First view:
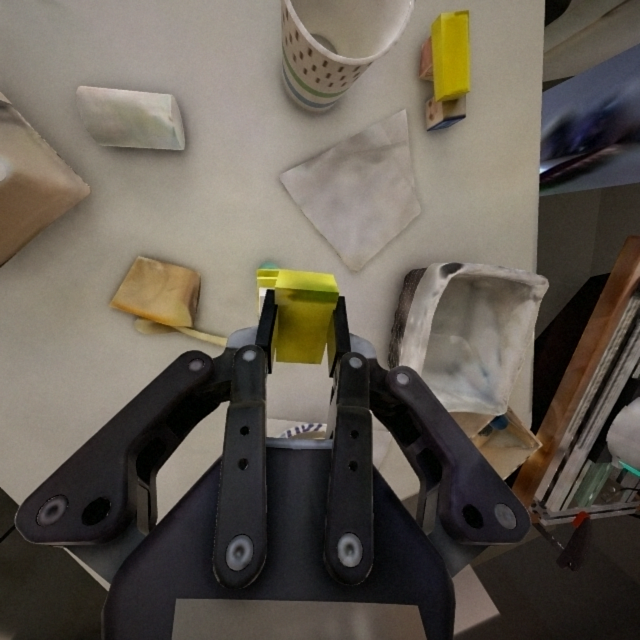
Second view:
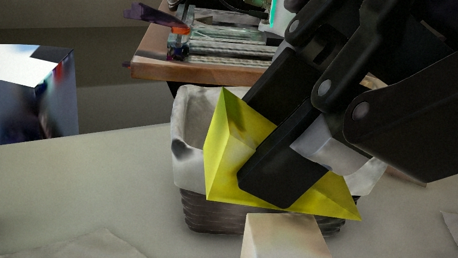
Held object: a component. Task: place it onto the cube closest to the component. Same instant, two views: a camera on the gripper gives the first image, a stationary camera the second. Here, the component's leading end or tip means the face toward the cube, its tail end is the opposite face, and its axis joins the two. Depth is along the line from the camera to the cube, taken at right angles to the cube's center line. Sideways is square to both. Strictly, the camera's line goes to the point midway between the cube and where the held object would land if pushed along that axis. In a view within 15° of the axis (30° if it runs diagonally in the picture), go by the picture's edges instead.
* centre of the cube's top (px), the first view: [281, 318]
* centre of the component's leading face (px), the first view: [302, 320]
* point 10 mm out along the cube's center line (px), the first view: [283, 322]
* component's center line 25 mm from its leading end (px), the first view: [302, 342]
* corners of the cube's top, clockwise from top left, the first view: [259, 295], [305, 297], [302, 338], [258, 338]
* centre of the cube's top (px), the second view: [288, 235]
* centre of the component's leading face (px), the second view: [279, 183]
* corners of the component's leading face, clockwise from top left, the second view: [202, 147], [338, 169], [361, 221], [206, 200]
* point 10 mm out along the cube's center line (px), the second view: [292, 214]
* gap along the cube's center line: 16.8 mm
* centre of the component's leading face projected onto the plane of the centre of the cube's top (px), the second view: [273, 218]
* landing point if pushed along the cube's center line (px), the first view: [298, 313]

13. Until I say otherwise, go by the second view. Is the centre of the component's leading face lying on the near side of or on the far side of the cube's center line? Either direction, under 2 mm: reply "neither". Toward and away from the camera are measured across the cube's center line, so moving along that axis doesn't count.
far side

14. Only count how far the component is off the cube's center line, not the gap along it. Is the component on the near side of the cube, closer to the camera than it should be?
No

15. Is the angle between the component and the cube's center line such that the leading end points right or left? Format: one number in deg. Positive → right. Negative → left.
-12

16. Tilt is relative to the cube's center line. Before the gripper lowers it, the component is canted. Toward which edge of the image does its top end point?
Right

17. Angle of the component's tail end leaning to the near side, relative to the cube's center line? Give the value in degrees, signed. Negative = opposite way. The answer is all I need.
5

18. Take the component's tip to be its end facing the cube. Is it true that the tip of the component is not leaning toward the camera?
Yes

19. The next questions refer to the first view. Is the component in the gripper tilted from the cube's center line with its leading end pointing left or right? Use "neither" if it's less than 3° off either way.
right

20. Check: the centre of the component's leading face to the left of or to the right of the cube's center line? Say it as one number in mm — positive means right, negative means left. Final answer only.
11.1

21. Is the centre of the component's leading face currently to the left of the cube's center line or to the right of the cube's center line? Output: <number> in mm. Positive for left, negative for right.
-11.1
